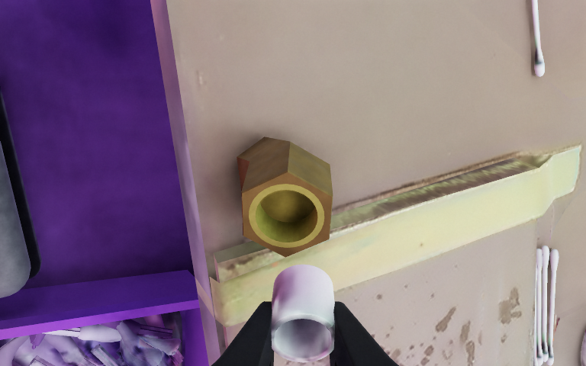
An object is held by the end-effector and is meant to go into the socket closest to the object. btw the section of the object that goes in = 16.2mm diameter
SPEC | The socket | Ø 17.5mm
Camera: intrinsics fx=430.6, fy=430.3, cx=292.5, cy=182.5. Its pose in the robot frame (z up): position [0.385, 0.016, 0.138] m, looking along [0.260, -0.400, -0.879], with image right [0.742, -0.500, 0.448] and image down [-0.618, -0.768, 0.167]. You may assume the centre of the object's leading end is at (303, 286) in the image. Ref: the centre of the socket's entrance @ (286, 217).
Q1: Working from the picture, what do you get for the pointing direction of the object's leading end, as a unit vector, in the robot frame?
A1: [0.55, 0.02, -0.84]

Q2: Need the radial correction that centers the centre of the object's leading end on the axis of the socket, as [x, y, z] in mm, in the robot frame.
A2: [1.9, 13.9, 1.3]

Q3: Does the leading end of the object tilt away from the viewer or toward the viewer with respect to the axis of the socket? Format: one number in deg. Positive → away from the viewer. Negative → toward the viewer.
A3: -1

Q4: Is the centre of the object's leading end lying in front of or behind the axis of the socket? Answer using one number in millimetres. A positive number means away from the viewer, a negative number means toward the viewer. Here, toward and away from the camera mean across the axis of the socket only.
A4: 13.0

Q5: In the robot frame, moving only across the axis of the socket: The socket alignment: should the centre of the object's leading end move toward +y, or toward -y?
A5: +y
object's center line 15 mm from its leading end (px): (302, 330)
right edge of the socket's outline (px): (317, 218)
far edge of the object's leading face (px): (301, 308)
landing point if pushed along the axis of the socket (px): (303, 255)
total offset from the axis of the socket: 14.1 mm
